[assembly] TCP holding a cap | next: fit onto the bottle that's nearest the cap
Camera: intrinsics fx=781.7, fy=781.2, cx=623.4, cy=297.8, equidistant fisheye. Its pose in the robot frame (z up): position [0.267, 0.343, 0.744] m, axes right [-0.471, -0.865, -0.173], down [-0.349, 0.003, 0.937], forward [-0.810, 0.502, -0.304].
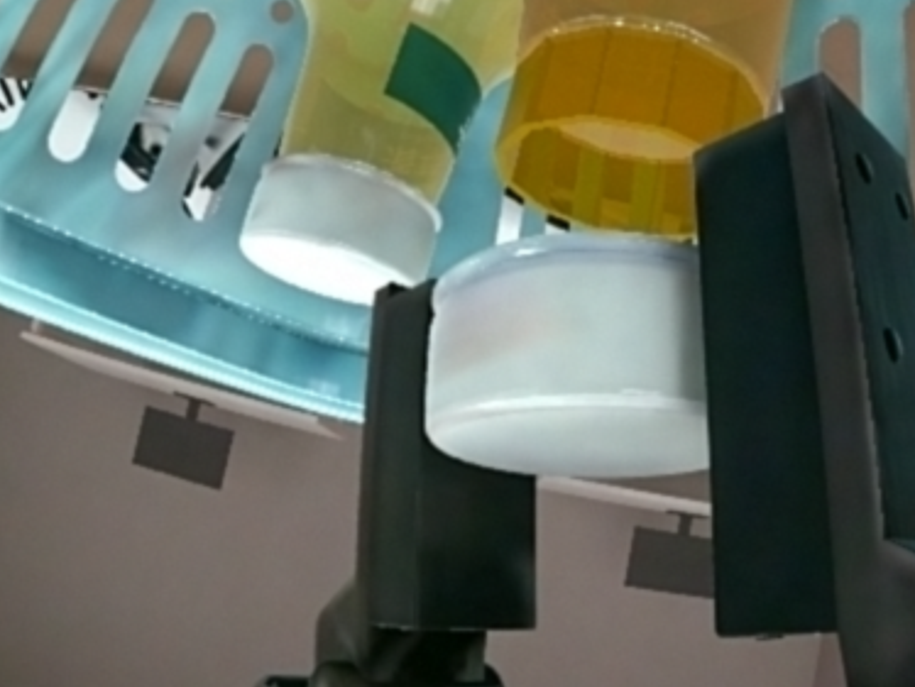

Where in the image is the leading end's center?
[599, 307]
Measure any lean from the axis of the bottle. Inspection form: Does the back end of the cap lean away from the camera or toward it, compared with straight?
The back end leans 6° toward the camera.
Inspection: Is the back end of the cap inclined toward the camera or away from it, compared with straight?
The back end is inclined 6° toward the camera.
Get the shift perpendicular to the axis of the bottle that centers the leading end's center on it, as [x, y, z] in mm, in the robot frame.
[-0.2, 0.3, 0.0]
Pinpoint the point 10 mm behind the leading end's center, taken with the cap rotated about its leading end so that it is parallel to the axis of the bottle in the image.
[583, 389]
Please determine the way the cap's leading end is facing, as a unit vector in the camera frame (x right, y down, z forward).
[-0.01, -0.92, 0.40]
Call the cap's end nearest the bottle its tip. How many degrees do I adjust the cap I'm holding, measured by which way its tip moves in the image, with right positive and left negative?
10°
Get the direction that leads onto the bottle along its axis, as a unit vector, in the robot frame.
[0.00, 0.00, -1.00]
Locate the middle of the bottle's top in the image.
[621, 186]
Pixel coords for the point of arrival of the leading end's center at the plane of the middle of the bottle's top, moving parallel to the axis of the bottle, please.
[623, 185]
